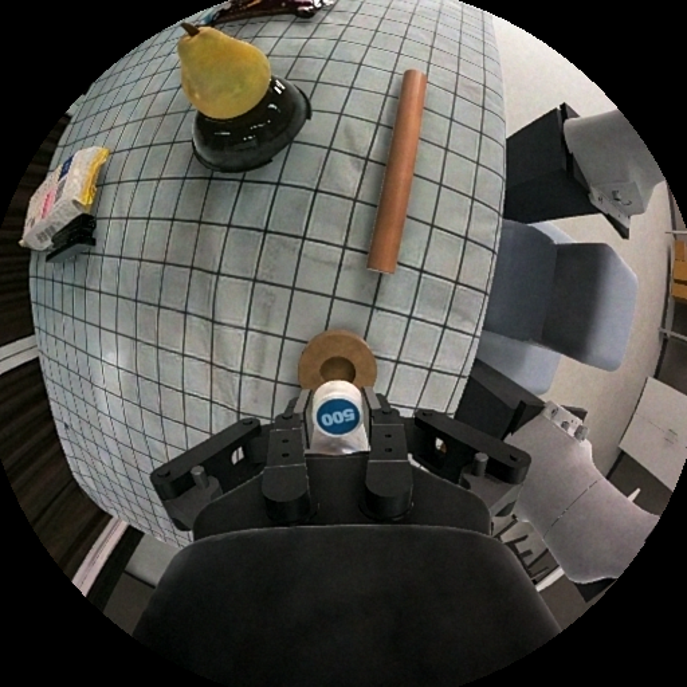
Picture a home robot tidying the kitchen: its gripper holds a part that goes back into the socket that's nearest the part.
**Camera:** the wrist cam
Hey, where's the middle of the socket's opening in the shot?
[337, 373]
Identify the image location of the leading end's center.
[337, 403]
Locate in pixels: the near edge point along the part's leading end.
[336, 380]
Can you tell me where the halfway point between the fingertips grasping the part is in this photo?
[337, 406]
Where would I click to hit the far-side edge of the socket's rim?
[338, 390]
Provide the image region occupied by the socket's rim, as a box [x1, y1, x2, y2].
[319, 356, 355, 390]
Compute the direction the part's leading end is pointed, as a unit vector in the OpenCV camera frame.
[-0.04, -0.27, 0.96]
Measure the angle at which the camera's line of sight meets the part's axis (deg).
29 deg
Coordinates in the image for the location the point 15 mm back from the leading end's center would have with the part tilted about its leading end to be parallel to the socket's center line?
[338, 415]
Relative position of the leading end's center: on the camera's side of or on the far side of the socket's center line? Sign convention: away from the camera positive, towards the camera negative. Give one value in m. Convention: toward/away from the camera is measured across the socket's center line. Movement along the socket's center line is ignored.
-0.008
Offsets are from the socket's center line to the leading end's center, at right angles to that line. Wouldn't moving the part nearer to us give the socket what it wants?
No
